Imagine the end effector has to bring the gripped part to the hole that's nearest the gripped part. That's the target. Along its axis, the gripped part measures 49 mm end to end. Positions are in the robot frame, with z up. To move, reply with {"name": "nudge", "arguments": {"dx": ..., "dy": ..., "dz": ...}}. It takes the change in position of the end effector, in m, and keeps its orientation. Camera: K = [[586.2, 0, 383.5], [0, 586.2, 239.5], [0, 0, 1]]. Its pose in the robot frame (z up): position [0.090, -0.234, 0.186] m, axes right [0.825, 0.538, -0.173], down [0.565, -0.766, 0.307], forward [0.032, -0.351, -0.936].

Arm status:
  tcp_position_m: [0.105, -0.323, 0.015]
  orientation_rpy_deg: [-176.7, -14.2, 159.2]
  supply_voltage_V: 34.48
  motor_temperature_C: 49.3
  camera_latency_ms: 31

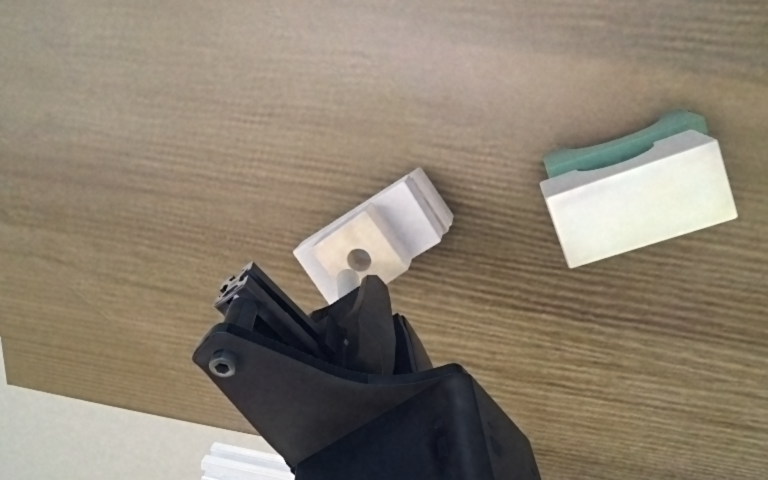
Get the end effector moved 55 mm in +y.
{"name": "nudge", "arguments": {"dx": 0.000, "dy": 0.055, "dz": 0.000}}
